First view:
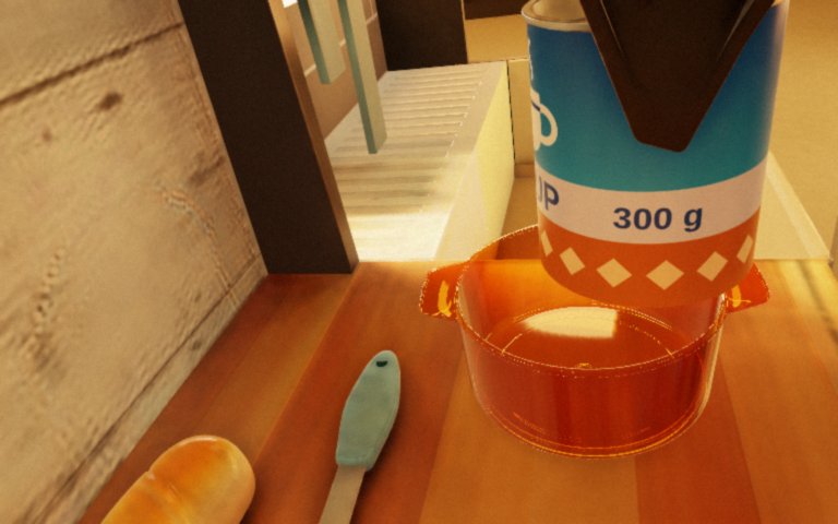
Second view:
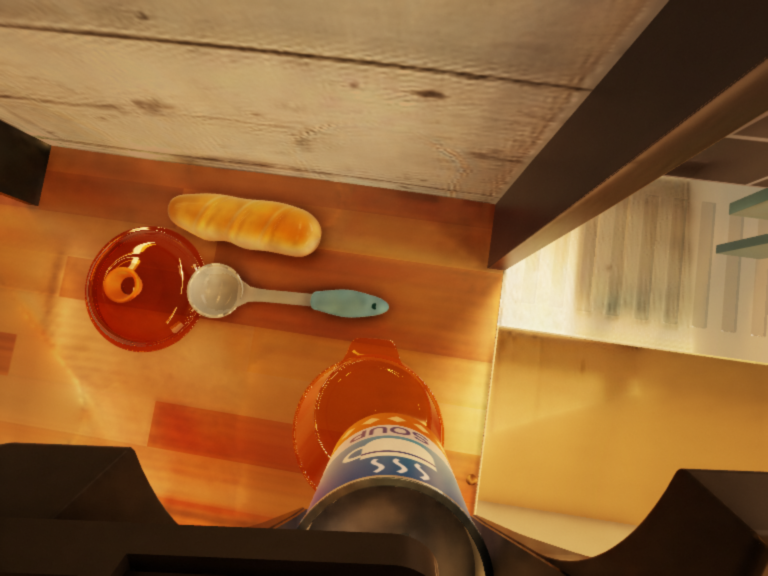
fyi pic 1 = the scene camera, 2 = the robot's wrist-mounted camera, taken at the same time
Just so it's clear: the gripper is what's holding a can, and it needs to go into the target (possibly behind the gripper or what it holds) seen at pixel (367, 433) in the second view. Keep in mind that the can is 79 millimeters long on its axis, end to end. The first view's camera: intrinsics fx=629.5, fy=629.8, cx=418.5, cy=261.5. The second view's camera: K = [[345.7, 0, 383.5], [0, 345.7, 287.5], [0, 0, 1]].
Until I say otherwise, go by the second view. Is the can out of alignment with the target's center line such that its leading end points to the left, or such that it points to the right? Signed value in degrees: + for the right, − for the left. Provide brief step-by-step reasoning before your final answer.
Leading end at (388,474)
30 mm back along its center line: (388,504)
If it were straight, that would be at (387,504)
The difference has a component of 1.4 px to the right
At about 2.22 px/mm, that's 1.4 / 2.22 = 0.6 mm
Its rear end leans asin(0.6 / 30) = 1° that way, so its leading end points to the left
Answer: -1
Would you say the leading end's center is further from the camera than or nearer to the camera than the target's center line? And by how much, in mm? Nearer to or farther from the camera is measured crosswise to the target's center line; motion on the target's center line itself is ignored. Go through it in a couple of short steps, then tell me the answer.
The second view: leading end at (388,474), target at (367,433)
The first view: leading end at (641,250), target at (583,282)
Let g be the gap along the axis, d the offset away from the second view's camera, and s the offset to the right in the second view
s ≈ 15.0 mm
In the second view it looks 16.3 mm out along the axis: 0.32 g + 0.94 d - 0.11 s = 16.3
In the first view it looks 10.3 mm out along the axis: 0.82 g - 0.02 d + 0.57 s = 10.3
Solving: g = 2.6 mm, d = 18.2 mm
Answer: further, 18.2 mm
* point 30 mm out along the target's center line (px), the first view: (581,197)
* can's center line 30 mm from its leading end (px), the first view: (644,165)
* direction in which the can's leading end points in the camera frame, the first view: [0.15, 0.85, 0.50]
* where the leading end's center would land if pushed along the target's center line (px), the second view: (389,472)
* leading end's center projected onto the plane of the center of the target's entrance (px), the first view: (640,256)
